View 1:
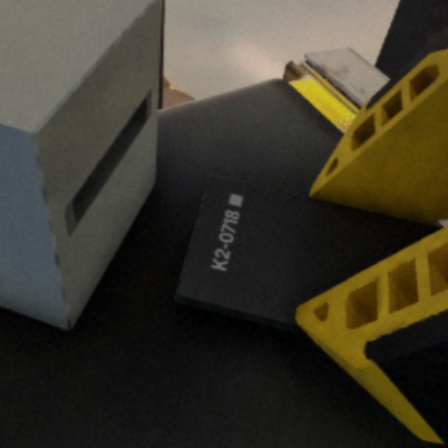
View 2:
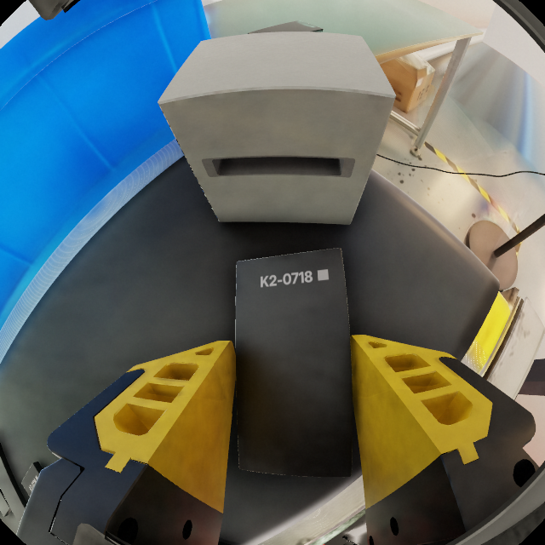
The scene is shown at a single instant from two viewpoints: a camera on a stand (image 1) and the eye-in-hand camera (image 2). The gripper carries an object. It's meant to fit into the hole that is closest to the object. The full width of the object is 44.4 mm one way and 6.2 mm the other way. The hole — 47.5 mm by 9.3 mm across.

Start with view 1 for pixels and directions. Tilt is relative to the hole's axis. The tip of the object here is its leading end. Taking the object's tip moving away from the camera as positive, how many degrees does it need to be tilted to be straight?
3°
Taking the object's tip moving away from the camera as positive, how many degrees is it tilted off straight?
-3°
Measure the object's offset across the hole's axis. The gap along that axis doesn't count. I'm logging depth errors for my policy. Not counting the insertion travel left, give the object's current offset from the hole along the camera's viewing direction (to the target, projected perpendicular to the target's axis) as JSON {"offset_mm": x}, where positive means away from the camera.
{"offset_mm": 23.3}
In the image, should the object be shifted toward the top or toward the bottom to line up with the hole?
Toward the top
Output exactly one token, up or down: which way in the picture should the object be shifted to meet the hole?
up
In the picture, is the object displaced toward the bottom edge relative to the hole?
Yes
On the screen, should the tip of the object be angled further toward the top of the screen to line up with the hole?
Yes
